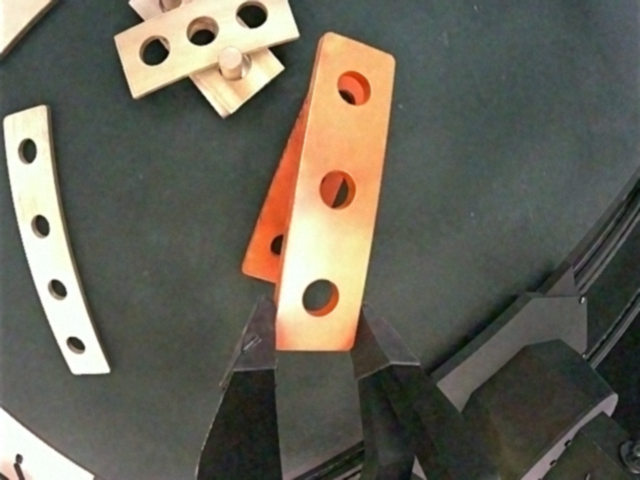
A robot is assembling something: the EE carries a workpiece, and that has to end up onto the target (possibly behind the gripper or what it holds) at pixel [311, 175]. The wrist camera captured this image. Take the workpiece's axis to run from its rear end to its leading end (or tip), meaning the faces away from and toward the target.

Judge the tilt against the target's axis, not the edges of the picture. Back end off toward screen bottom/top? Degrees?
Toward screen top, 11°
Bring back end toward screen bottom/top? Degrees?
Toward screen bottom, 11°
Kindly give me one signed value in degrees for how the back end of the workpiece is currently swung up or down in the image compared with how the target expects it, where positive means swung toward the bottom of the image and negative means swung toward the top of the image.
-11°
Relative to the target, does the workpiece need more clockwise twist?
Yes.
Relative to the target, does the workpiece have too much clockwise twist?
No.
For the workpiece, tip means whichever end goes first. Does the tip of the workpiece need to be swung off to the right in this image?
Yes.
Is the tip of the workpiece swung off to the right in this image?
No.
